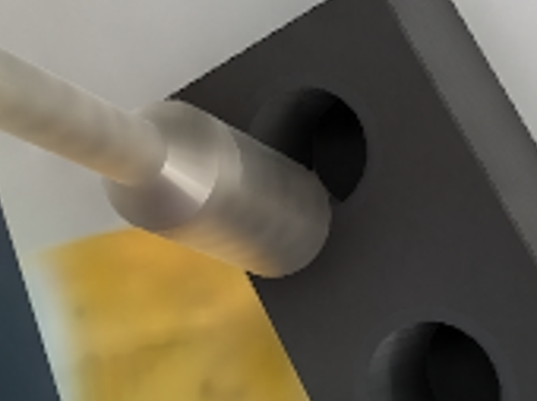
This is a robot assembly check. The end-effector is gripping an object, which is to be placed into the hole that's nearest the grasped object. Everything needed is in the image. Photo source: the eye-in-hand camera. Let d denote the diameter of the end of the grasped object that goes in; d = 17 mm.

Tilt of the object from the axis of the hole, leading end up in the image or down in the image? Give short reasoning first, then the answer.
Leading end at (275, 218)
50 mm back along its center line: (103, 142)
If it were straight, that would be at (112, 231)
The difference has a component of 90.0 px up in the image
At about 8.6 px/mm, that's 90.0 / 8.6 = 10.5 mm
Its tail end leans asin(10.5 / 50) = 12° that way, so its leading end points down in the image
Answer: down
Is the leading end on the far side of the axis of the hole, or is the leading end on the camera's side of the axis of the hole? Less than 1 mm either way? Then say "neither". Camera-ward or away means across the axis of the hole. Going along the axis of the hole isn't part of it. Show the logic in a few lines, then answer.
Leading end at (275, 218), hole at (305, 150)
Gap along the axis ≈ 5.3 mm
Pushed straight in, it lands at (289, 216)
Its miss has a component of 20.7 px away from the camera
Scale that way ≈ 6.6 px/mm
Offset = 20.7 / 6.6 = 3.1 mm
Answer: far side
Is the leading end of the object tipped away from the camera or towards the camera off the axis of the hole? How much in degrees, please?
1° towards
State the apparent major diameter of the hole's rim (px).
128
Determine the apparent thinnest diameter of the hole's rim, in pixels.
121
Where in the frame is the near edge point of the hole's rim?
(367, 147)
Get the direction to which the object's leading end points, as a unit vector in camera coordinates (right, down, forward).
[0.56, 0.31, 0.77]
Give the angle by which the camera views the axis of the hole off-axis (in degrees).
21
